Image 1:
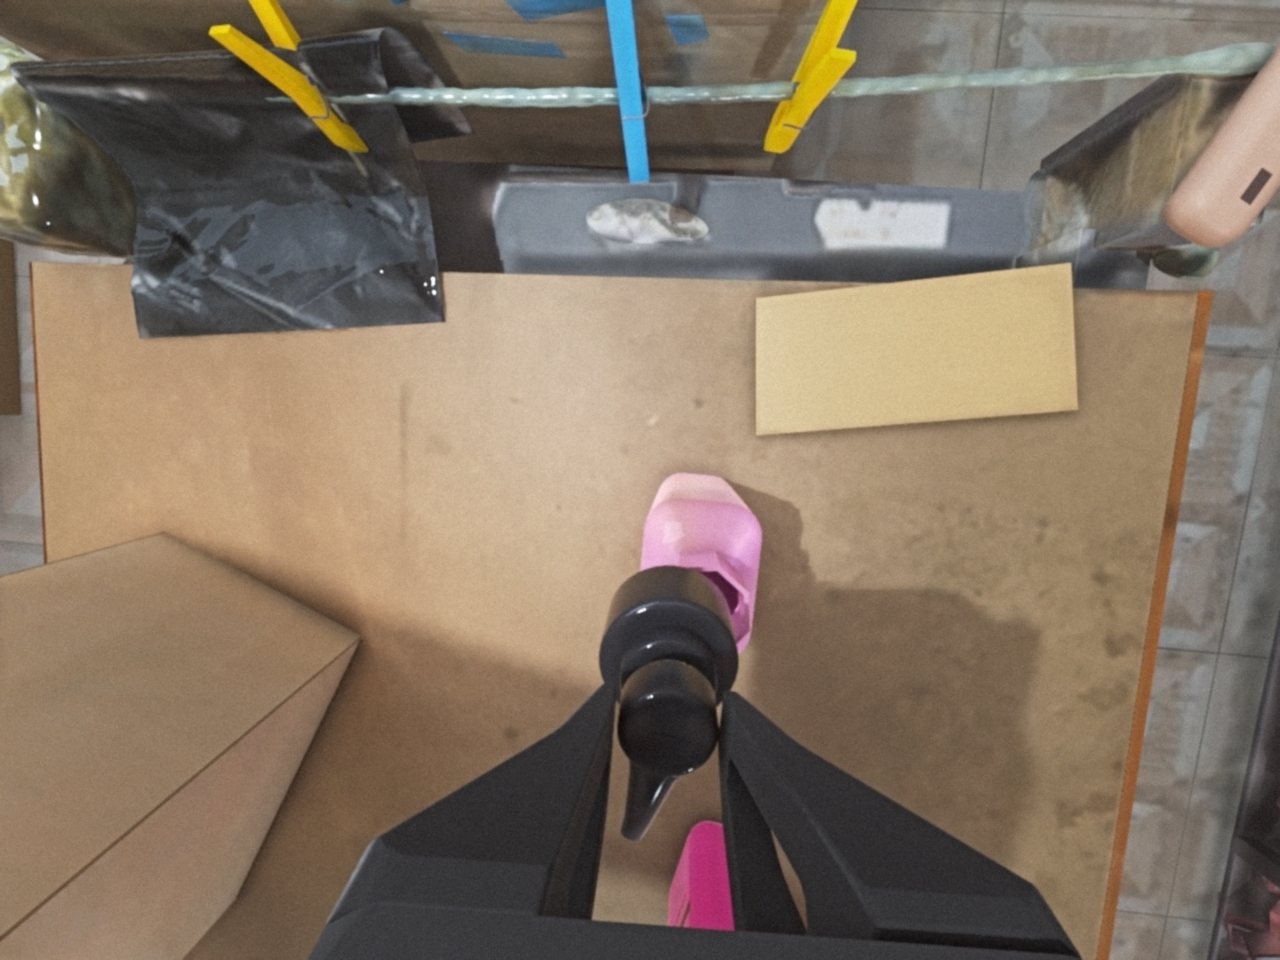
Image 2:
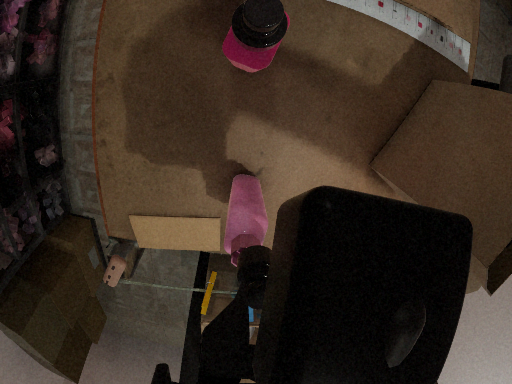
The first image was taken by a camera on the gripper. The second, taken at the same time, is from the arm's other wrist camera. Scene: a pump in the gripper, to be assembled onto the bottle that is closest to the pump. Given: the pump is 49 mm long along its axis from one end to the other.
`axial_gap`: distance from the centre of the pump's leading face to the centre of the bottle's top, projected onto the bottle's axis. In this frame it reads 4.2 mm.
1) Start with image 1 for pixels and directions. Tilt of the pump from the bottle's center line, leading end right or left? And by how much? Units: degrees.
1 degree left
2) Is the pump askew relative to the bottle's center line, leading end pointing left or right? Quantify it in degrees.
1 degree left
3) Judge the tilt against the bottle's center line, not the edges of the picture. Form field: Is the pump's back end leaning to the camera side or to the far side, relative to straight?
The back end leans 7° to the far side.
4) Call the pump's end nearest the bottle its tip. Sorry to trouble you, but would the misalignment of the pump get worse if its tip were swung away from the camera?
No
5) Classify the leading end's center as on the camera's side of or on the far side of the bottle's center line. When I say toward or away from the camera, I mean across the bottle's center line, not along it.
Far side
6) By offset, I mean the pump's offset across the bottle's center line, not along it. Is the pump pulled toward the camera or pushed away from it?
pushed
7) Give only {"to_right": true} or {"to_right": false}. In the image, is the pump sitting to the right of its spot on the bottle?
{"to_right": false}
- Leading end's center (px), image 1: (668, 623)
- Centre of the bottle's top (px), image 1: (701, 613)
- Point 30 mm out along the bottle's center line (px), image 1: (705, 655)
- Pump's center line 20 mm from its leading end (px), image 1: (668, 660)
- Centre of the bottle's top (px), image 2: (246, 258)
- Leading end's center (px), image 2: (256, 261)
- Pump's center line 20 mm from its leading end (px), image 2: (258, 275)
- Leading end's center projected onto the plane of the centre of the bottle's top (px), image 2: (256, 258)
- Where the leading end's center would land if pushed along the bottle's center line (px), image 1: (668, 618)
